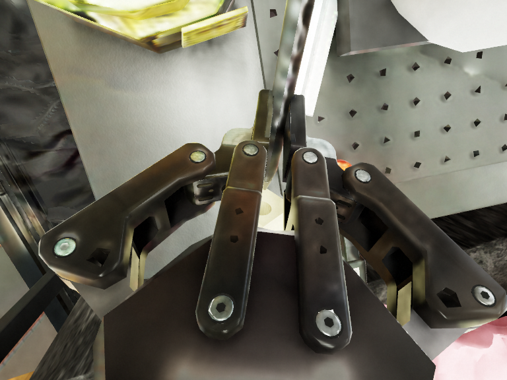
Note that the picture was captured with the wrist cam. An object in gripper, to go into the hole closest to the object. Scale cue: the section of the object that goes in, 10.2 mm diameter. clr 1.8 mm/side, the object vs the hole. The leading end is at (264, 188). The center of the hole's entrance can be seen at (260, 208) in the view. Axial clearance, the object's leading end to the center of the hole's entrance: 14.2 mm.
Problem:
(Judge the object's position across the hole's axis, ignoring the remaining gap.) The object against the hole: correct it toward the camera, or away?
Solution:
toward the camera
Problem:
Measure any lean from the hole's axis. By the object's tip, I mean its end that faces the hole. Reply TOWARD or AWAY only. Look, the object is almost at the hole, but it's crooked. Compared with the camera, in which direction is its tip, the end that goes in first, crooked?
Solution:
AWAY
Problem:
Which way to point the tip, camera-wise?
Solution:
Toward the camera.
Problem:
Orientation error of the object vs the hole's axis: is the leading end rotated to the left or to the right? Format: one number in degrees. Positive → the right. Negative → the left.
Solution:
-2
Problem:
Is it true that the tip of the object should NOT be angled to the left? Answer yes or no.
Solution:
yes
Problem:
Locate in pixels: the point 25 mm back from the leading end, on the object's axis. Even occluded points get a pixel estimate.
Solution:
(270, 160)
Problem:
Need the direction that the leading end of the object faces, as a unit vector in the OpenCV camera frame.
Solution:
[-0.10, 0.64, 0.77]
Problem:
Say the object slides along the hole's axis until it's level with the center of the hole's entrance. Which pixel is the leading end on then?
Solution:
(262, 205)
